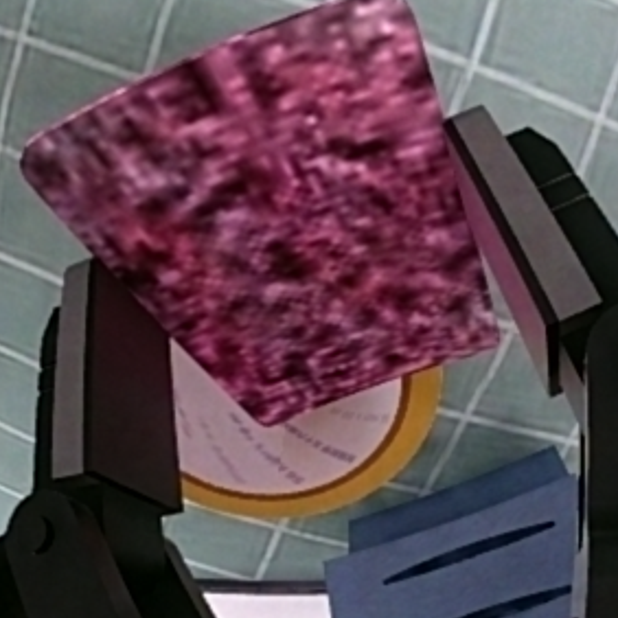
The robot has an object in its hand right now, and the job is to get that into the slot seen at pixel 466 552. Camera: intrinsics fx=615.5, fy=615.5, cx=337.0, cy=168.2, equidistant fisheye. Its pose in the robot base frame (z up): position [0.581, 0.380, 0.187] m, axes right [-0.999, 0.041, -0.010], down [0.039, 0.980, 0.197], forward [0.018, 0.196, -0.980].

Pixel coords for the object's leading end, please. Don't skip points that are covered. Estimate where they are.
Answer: (380, 386)
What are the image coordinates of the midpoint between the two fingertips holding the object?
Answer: (288, 240)
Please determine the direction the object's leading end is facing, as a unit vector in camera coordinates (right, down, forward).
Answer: [0.32, 0.70, 0.64]
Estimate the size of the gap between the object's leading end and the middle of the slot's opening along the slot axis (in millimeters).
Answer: 82.2
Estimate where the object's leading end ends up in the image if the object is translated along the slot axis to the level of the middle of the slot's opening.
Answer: (469, 520)
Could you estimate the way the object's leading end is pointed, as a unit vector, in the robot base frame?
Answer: [-0.28, 0.82, -0.49]
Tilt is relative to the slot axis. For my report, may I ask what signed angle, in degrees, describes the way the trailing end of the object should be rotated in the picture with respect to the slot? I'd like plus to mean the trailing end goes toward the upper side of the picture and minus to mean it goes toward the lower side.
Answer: +8.8°
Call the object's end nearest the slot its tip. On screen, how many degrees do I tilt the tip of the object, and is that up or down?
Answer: 8.8°, down
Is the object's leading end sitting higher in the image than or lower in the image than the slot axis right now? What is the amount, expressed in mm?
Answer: 10.8 mm higher
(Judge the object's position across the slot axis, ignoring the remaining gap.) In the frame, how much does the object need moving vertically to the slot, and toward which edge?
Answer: 10.8 mm, toward the bottom edge
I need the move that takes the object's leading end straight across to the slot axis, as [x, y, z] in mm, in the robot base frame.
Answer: [1.9, 4.6, 9.7]
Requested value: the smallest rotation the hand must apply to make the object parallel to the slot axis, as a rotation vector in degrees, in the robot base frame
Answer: [8, 4, 2]
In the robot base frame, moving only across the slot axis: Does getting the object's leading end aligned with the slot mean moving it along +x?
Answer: yes
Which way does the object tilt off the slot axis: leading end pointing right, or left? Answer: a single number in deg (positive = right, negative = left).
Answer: -3.9
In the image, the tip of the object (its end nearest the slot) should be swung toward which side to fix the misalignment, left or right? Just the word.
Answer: right
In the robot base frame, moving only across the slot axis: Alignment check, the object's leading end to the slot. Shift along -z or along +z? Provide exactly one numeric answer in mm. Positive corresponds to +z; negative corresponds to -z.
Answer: 9.7
